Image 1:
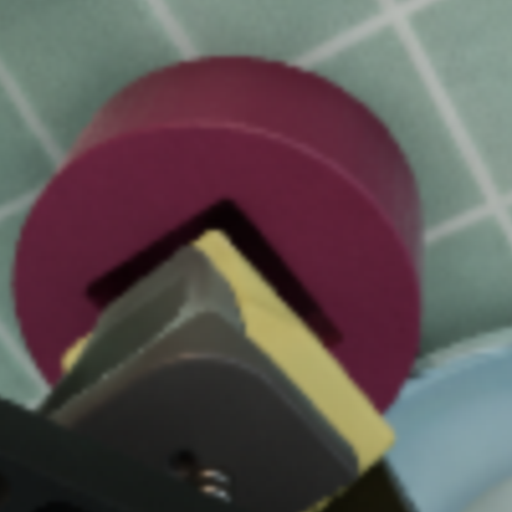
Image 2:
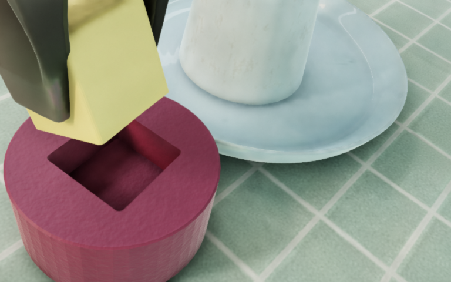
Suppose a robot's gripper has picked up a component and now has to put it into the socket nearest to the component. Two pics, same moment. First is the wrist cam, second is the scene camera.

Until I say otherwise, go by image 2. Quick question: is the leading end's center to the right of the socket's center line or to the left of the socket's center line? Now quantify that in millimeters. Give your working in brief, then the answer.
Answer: Leading end at (104, 109), socket at (117, 155)
Gap along the axis ≈ 22.7 mm
Pushed straight in, it lands at (105, 152)
Its miss has a component of 12.0 px left
Scale that way ≈ 2.72 px/mm
Offset = 12.0 / 2.72 = 4.4 mm
So: 4.4 mm left

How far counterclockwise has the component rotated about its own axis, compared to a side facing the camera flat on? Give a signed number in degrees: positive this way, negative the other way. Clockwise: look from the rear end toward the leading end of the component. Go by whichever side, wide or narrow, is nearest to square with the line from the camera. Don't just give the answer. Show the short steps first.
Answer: Across its leading end, its midline runs from (65, 136) to (137, 86)
Square to the camera, that would run from (54, 127) to (151, 92)
So it's rolled about 34° counterclockwise
So: 34

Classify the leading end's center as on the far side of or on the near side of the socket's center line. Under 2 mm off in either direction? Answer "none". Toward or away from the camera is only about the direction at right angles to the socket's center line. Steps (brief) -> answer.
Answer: Image 2: leading end at (104, 109), socket at (117, 155)
Image 1: leading end at (202, 362), socket at (213, 314)
Let g be the gap along the axis, d the offset away from image 2's camera, and s the offset to the right in image 2
s ≈ -4.4 mm
In image 2 it looks 15.6 mm out along the axis: 0.65 g + 0.76 d + 0.01 s = 15.6
In image 1 it looks 0.7 mm across the axis (right is positive): 0.99 d + 0.14 s = 0.7
Solving: g = 22.5 mm, d = 1.3 mm
So: none

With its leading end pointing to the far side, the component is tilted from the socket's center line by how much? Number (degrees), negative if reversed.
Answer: -18

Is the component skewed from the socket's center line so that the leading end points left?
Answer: no

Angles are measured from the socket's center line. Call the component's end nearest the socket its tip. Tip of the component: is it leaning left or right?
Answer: Right.

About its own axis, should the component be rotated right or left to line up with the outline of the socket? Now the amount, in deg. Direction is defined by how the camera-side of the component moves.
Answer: 1 degree left
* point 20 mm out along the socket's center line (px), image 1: (194, 373)
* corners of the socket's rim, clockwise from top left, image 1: (80, 289), (228, 193), (347, 338), (199, 421)
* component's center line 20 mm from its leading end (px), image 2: (82, 55)
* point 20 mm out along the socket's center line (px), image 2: (117, 117)
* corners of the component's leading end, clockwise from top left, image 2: (33, 128), (106, 81), (172, 91), (101, 145)
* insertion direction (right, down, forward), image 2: [-0.17, 0.67, 0.72]
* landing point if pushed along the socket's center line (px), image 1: (222, 296)

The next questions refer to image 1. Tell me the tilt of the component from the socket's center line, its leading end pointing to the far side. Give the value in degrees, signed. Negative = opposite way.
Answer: 21

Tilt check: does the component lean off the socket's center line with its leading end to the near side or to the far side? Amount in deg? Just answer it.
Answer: 21 degrees to the far side
